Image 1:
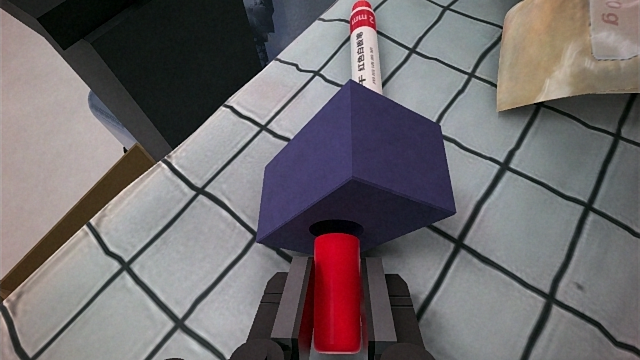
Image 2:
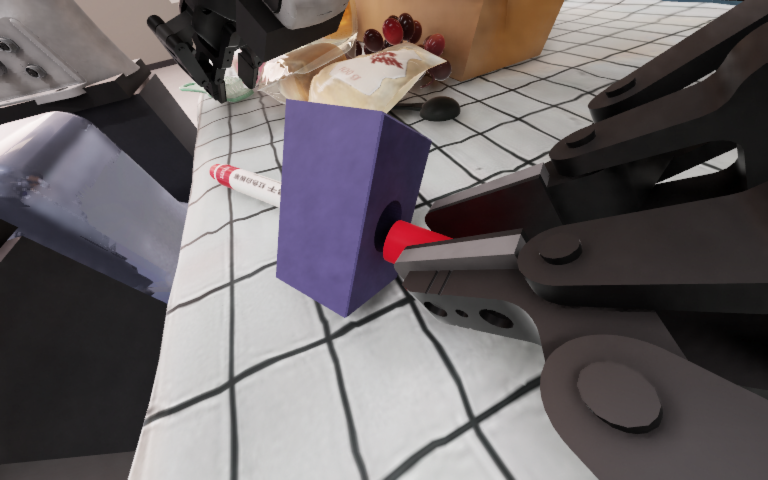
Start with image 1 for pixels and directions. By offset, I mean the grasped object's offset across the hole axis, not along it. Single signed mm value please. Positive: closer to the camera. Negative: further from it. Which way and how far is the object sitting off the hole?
-7.1
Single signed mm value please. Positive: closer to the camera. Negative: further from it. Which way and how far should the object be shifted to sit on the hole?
7.1
